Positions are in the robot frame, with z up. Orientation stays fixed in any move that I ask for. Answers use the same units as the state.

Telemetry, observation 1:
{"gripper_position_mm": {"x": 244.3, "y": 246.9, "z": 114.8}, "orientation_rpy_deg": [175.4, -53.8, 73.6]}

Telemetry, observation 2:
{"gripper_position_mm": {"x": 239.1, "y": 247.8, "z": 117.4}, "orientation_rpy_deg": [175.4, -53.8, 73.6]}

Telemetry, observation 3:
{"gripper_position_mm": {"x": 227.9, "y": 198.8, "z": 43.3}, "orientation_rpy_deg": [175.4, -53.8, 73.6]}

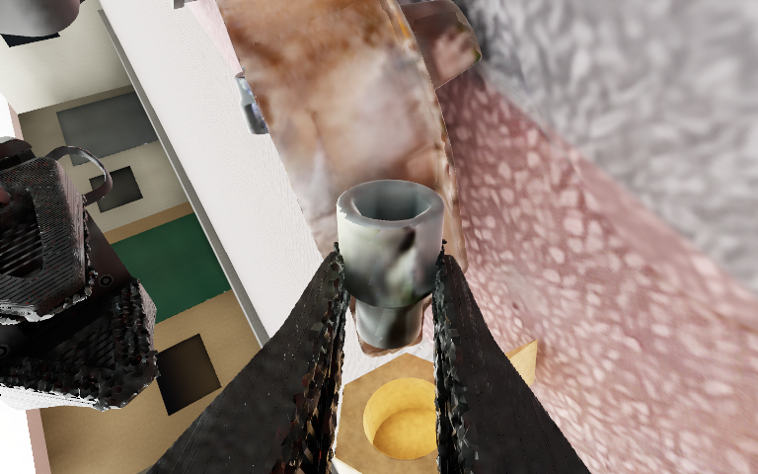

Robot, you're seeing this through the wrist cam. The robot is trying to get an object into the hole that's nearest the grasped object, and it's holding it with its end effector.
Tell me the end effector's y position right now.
198.8
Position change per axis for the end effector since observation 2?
{"x": -11.2, "y": -49.0, "z": -74.1}
